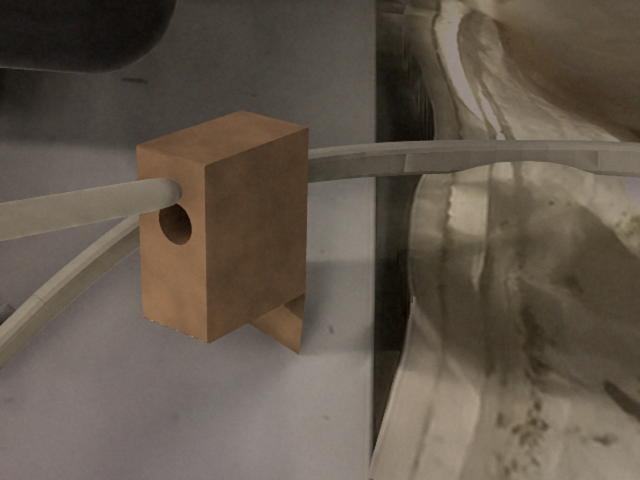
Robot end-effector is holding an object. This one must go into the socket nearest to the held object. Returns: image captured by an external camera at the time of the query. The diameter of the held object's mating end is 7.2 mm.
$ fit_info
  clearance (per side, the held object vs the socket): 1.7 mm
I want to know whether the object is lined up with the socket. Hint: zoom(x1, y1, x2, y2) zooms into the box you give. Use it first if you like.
zoom(60, 90, 240, 270)
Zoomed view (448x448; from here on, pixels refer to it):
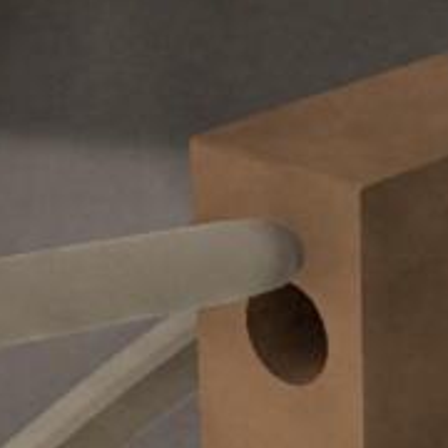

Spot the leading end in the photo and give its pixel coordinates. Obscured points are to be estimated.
(290, 250)

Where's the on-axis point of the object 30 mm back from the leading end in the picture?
(57, 291)

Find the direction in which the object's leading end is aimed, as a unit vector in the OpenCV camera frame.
[0.55, -0.15, 0.82]

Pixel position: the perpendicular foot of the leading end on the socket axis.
(281, 334)

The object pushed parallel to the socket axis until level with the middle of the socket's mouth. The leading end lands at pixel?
(295, 248)

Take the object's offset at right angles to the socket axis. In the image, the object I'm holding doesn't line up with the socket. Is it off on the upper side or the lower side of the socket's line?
upper

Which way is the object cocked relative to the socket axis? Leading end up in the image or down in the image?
down

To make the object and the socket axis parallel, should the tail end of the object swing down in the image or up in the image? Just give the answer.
down

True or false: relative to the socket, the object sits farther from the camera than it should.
False

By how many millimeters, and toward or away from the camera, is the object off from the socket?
5.5 mm toward the camera.

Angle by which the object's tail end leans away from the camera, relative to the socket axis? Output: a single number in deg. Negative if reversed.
-8

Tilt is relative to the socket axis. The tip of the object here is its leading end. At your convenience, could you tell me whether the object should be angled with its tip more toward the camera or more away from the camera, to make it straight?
Toward

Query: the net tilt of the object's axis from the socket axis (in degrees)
10°
